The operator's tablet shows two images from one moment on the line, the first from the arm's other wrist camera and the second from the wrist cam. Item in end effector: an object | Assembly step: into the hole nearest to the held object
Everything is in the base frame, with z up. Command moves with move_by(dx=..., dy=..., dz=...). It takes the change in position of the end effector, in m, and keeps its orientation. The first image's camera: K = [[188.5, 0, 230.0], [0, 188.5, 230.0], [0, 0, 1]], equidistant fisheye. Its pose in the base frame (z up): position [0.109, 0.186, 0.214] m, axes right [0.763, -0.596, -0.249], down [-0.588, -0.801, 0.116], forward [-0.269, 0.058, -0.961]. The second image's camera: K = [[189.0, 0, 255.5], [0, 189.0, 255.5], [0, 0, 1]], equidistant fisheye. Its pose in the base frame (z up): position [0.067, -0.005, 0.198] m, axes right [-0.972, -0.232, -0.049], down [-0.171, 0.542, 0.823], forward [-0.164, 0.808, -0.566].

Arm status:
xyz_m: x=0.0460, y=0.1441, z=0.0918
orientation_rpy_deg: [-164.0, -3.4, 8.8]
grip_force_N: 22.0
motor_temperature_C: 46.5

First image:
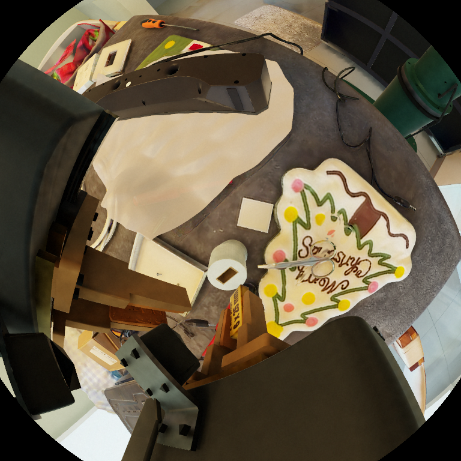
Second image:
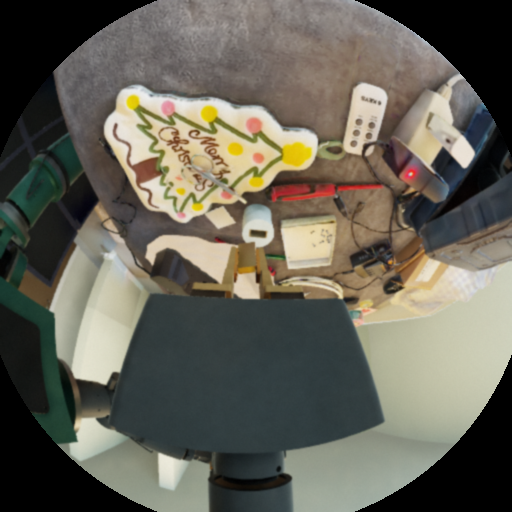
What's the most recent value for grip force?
22.0 N
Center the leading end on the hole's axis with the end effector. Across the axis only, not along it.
move_by(dx=-0.0136, dy=0.0005, dz=0.0002)
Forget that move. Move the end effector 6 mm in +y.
move_by(dx=0.0000, dy=0.0060, dz=0.0000)
